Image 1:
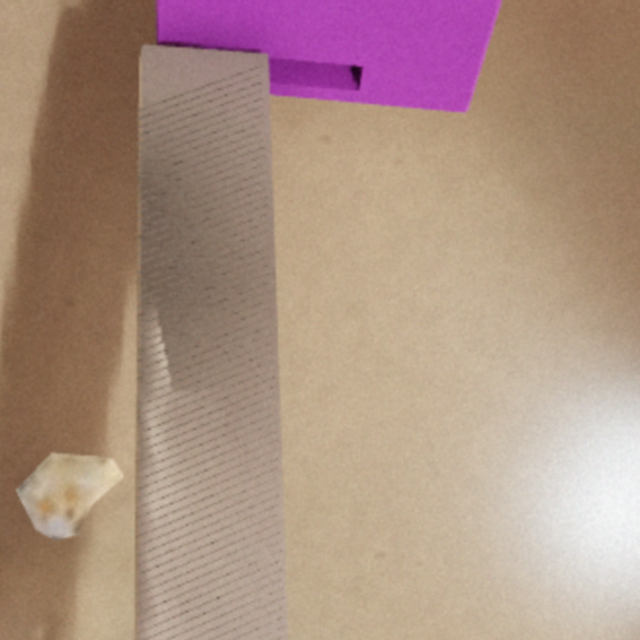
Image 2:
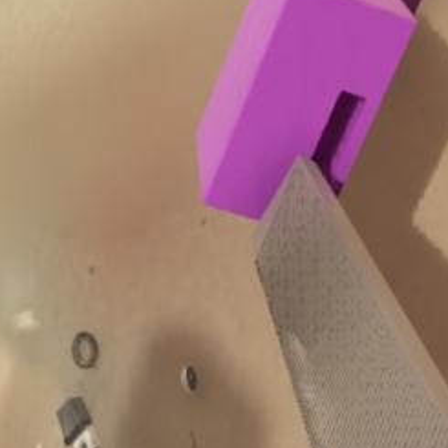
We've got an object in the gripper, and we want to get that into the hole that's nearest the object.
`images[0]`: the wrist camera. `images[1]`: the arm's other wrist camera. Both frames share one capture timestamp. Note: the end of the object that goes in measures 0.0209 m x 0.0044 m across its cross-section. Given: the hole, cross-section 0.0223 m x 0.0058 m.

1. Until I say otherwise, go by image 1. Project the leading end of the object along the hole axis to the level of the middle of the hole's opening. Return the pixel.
(205, 38)
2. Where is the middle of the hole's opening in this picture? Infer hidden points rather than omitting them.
(291, 72)
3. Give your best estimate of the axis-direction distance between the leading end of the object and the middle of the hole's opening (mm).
2.8
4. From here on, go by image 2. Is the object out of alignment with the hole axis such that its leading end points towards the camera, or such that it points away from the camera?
away
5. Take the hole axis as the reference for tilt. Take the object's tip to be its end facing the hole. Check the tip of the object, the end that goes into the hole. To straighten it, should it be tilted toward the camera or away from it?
Toward the camera
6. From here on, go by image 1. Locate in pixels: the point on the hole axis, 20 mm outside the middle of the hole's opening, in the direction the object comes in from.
(280, 183)
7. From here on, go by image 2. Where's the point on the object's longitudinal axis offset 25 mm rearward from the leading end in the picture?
(303, 248)
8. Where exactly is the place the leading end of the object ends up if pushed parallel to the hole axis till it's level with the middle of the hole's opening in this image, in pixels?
(280, 192)
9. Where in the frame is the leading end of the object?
(282, 198)
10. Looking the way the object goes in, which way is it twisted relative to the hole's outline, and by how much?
Clockwise, 10°
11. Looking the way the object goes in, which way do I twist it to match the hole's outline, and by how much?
Counterclockwise, 10°
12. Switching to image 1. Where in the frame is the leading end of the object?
(203, 53)
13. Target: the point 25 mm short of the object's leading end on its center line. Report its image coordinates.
(203, 199)
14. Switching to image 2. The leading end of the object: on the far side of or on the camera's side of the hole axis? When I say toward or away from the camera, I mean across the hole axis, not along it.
far side
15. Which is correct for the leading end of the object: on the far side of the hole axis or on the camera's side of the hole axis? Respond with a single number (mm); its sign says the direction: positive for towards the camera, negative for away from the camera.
-7.4
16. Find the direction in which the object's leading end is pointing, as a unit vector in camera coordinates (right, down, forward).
[-0.18, -0.30, 0.94]
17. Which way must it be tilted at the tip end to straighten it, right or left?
right
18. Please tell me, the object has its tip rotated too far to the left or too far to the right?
Too far to the left.
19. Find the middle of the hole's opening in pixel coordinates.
(332, 142)
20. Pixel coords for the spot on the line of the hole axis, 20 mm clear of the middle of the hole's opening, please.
(348, 184)
